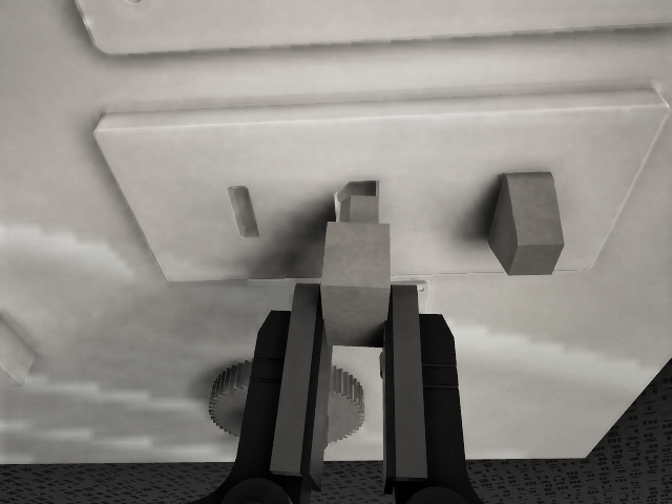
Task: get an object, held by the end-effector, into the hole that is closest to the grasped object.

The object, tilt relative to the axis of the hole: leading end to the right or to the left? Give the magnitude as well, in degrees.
3 deg right
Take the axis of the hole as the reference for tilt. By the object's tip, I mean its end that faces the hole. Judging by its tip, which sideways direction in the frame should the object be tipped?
Left
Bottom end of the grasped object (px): (359, 222)
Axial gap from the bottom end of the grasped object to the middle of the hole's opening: 5.8 mm
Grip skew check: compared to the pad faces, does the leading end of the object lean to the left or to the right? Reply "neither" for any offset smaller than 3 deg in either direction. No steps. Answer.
neither
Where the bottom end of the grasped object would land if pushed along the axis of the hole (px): (358, 205)
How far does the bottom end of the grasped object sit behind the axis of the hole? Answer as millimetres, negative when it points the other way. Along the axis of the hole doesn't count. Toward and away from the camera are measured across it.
-2.2
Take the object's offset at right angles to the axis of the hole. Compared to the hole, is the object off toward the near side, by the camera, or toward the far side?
Toward the near side, 2.2 mm.
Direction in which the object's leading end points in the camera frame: [0.06, -0.76, 0.65]
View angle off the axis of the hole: 43 deg
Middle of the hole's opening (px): (357, 212)
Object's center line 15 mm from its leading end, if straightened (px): (360, 273)
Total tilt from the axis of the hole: 4 deg
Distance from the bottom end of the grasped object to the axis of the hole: 2.3 mm
